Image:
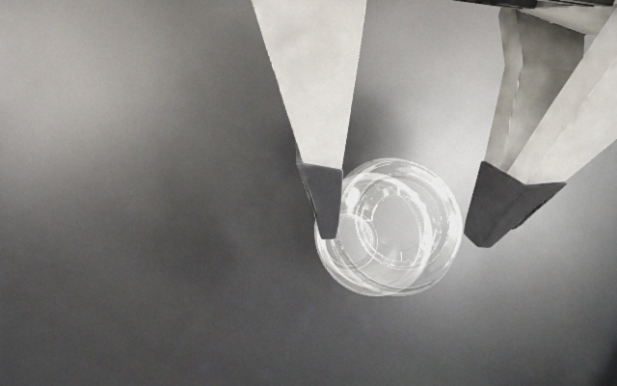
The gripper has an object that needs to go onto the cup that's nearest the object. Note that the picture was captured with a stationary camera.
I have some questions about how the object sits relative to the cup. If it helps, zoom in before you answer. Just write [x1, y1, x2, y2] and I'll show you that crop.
[240, 60, 540, 360]
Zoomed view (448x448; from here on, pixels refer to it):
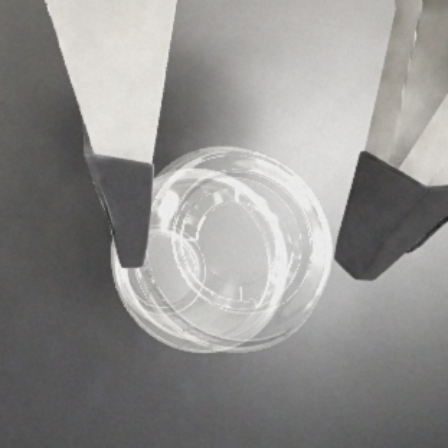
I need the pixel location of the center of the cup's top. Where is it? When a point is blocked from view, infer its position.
[203, 257]
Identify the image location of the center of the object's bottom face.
[231, 246]
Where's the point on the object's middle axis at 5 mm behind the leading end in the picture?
[238, 242]
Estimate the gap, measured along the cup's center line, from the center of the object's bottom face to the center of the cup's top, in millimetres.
3.7
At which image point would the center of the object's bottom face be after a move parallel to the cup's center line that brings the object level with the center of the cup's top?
[225, 248]
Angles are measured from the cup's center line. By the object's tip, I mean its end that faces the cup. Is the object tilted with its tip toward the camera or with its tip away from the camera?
It's tilted 3° with its tip away from the camera.
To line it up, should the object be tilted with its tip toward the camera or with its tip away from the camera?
Tilt it 3° with its tip toward the camera.
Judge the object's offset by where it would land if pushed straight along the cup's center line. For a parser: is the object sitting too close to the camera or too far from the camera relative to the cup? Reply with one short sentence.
It is too far from the camera.
